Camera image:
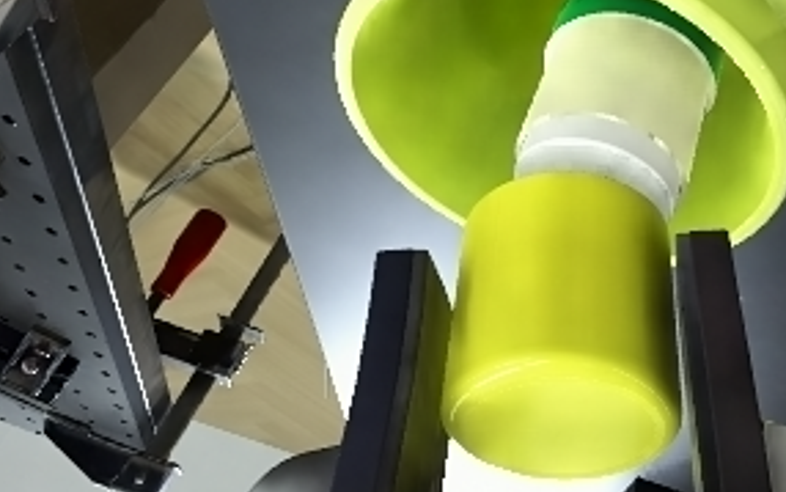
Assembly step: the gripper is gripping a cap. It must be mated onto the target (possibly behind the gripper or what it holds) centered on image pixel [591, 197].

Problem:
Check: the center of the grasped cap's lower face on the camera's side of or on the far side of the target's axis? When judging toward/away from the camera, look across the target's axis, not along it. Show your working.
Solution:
Leading end at [566, 240], target at [591, 197]
Gap along the axis ≈ 5.1 mm
Pushed straight on, it lands at [575, 213]
Its miss has a component of 19.9 px away from the camera
Scale that way ≈ 3.79 px/mm
Offset = 19.9 / 3.79 = 5.3 mm
Answer: Far side
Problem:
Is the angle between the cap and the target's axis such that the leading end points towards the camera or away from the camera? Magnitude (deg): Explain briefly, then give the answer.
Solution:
If it were straight, the cap would be seen about 58° from end-on
It's seen about 52° from end-on
Its rear end leans 58 - 52 = 6° towards the camera, so its leading end points away from the camera
Answer: Away, 6°
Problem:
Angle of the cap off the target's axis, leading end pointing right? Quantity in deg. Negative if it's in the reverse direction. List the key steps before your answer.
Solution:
Leading end at [566, 240]
20 mm back along its center line: [563, 361]
If it were straight, that would be at [527, 363]
The difference has a component of 33.3 px right
At about 7.52 px/mm, that's 33.3 / 7.52 = 4.4 mm
Its rear end leans asin(4.4 / 20) = 13° that way, so its leading end points left
Answer: -13
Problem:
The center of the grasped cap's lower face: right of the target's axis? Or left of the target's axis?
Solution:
Left
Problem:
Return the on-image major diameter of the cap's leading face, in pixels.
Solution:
205 px
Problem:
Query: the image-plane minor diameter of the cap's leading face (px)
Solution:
129 px
